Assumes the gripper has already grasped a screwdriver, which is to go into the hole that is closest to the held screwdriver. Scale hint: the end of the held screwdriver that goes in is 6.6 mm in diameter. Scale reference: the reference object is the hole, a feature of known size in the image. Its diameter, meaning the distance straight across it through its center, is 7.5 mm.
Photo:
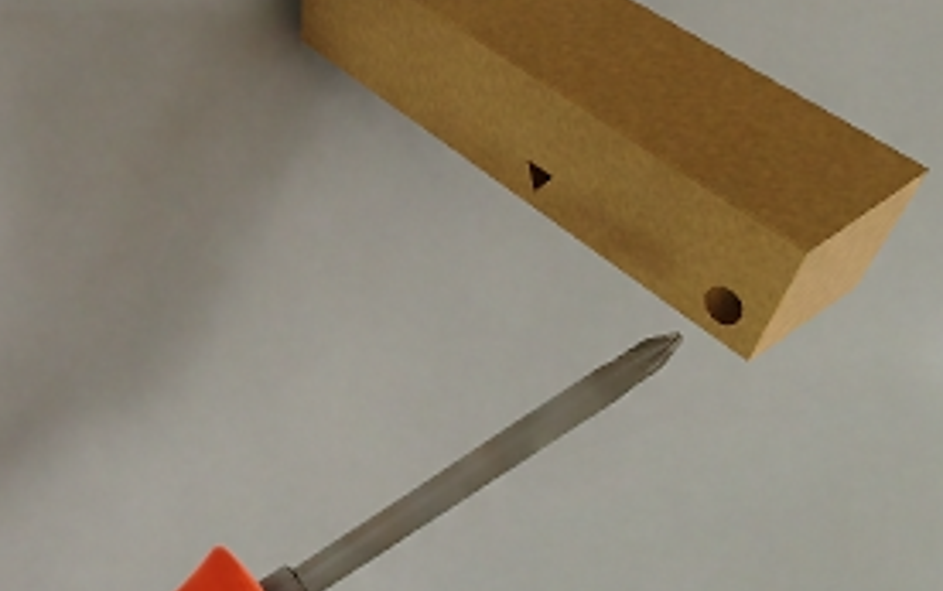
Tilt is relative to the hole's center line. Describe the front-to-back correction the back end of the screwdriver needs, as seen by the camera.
Leaning toward the camera
